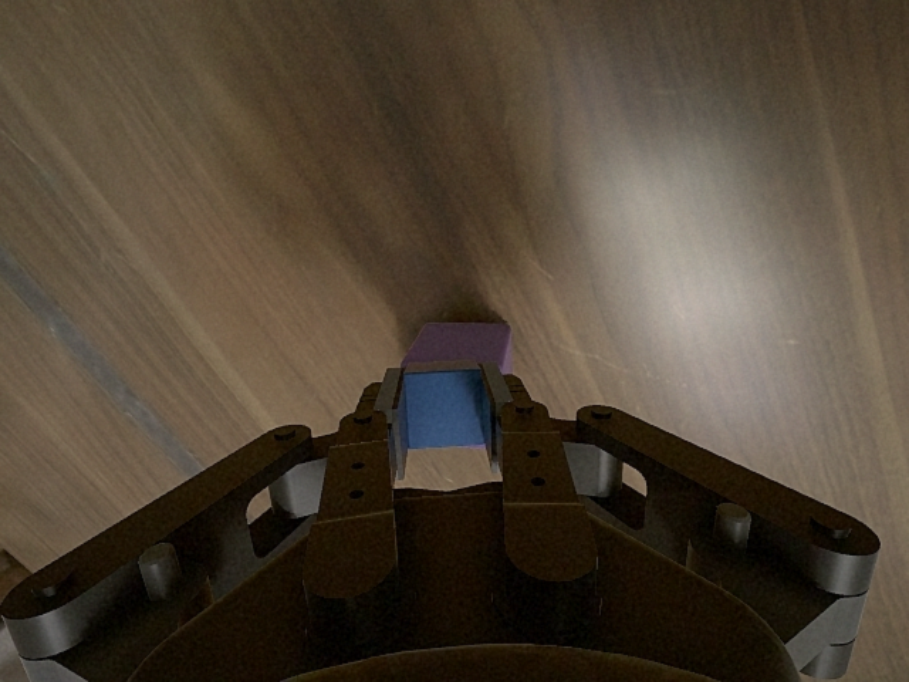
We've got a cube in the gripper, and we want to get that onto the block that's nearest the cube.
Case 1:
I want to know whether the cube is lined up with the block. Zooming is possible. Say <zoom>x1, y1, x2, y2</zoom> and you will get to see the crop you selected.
<zoom>340, 200, 620, 480</zoom>
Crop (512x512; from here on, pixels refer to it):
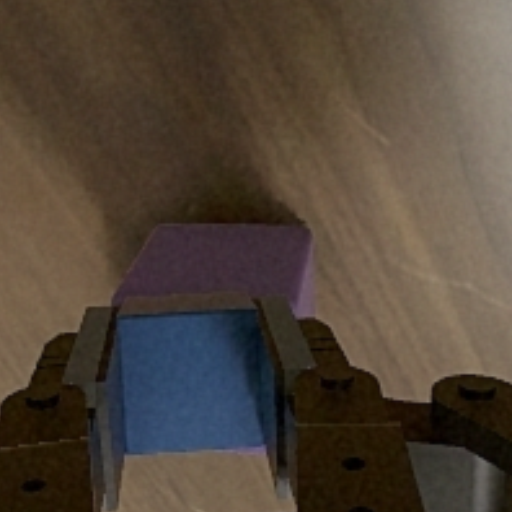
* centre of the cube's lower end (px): (189, 353)
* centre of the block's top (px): (206, 381)
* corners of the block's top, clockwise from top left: (108, 298), (293, 304), (298, 460), (129, 447)
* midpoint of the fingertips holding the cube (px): (189, 362)
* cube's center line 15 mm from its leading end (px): (190, 370)
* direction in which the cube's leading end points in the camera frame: [-0.04, -0.09, 1.00]
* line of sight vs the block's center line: 37 degrees
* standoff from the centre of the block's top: 9.8 mm
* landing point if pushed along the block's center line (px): (199, 329)
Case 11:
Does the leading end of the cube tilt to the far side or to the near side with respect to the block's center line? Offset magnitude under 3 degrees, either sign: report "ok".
far side
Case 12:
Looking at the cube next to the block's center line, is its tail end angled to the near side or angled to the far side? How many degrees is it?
near side, 25 degrees
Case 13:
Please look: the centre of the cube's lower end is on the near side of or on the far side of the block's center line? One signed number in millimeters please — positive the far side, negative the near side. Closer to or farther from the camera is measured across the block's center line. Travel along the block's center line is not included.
-12.3
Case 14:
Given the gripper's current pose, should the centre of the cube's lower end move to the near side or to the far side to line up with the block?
far side
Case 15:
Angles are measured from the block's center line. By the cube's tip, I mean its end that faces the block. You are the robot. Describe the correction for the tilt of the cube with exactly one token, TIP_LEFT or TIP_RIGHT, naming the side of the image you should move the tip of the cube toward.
TIP_RIGHT
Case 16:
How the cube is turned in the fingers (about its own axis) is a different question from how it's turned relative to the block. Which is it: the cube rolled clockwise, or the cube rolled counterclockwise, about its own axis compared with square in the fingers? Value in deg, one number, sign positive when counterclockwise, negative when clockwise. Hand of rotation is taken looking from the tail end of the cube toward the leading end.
0
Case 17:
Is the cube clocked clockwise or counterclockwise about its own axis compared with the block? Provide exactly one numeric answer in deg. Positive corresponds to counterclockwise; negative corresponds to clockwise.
+1
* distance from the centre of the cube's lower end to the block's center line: 13.4 mm
